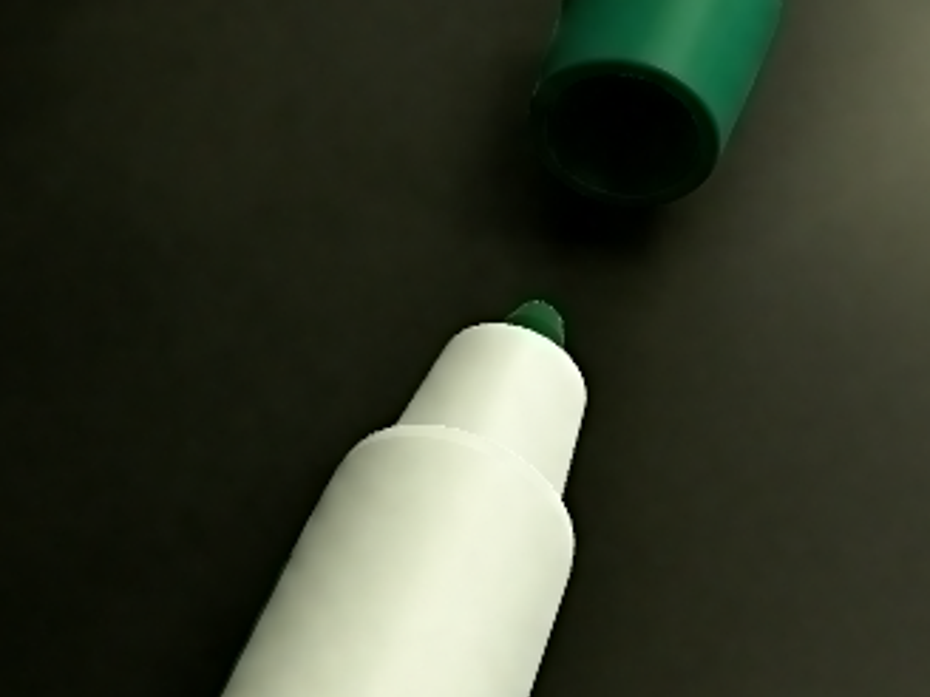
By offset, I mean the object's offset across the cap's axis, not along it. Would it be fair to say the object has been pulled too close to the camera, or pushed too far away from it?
pulled
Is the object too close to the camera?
Yes.
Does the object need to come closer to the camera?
No.
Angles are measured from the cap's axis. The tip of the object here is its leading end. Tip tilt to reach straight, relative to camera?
2° toward the camera.
